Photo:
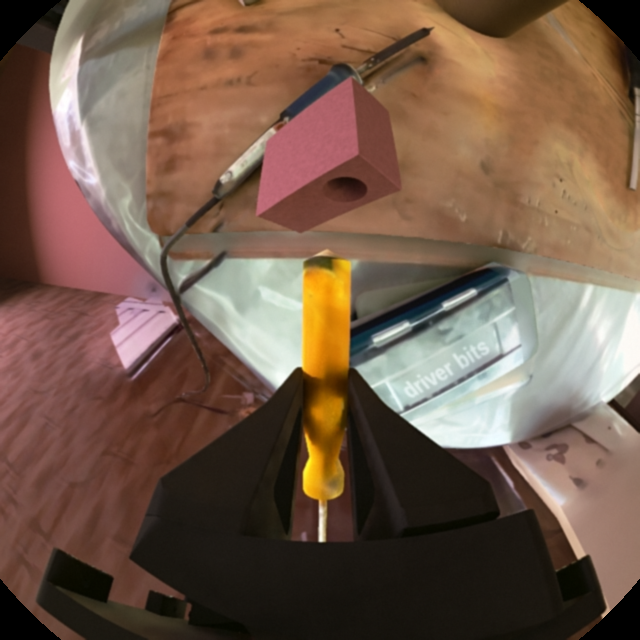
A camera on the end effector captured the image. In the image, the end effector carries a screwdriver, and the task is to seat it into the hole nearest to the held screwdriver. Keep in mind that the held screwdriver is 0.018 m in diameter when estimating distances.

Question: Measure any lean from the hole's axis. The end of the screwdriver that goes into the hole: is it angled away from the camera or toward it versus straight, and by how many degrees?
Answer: Toward the camera, 13°
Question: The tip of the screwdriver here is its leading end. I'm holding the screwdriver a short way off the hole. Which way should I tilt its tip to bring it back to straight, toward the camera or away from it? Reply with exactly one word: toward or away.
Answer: away
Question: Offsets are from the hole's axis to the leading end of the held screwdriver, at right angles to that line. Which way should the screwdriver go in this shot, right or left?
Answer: It should go right.
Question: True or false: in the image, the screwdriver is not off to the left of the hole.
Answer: False
